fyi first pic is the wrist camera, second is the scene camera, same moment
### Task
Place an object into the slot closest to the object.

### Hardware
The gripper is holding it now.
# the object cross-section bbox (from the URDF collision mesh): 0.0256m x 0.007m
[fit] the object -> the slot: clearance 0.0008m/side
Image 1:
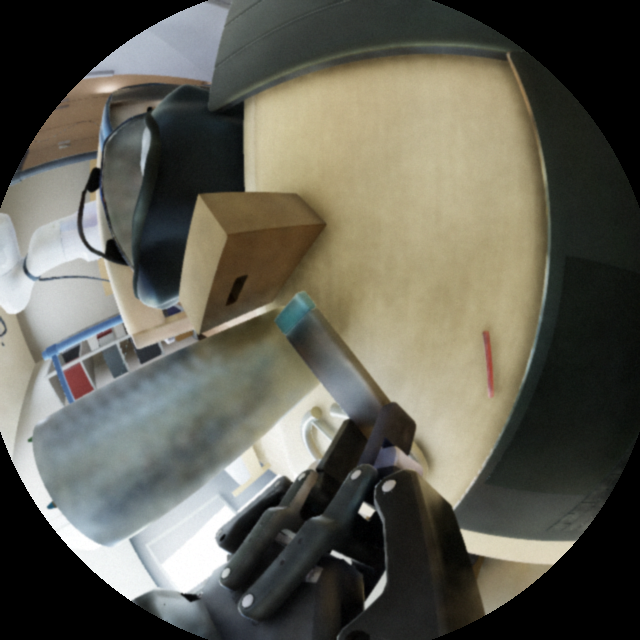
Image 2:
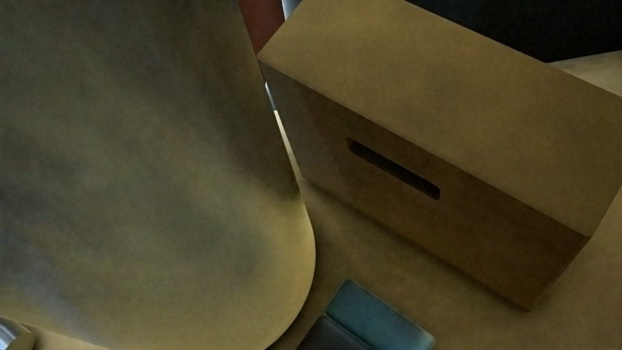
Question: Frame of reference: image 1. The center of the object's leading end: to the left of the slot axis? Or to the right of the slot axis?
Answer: right
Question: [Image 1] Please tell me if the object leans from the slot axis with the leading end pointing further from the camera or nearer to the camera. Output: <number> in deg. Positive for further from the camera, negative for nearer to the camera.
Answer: -1
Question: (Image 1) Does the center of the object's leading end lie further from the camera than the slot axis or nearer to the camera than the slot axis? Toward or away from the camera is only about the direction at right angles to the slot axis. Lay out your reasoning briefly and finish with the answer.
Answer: Image 1: leading end at [287, 305], slot at [235, 291]
Image 2: leading end at [390, 308], slot at [392, 168]
Let g be the gap along the axis, d the offset away from image 1's camera, and s the offset to the right in image 1
s ≈ 18.6 mm
In image 1 it looks 21.6 mm out along the axis: 0.91 g + 0.42 d - 0.03 s = 21.6
In image 2 it looks 19.2 mm across the axis (right is positive): -0.59 d + 0.8 s = 19.2
Solving: g = 27.7 mm, d = -7.3 mm
Final answer: nearer
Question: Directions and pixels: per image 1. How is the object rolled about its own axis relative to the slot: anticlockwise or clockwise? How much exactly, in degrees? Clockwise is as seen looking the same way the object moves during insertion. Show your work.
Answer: Across its leading end, its midline runs from [276, 319] to [301, 290]
Matched to the slot, that would run from [278, 318] to [299, 291]
So it's rolled about 6° clockwise
Final answer: 6° clockwise
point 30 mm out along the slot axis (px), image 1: [264, 332]
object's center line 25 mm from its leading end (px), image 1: [317, 343]
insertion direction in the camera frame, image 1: [-0.61, -0.78, 0.12]
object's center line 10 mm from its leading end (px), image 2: [367, 342]
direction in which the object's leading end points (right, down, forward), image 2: [0.59, -0.77, 0.25]
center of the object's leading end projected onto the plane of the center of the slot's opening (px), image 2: [450, 217]
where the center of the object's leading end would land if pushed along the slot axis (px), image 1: [259, 267]
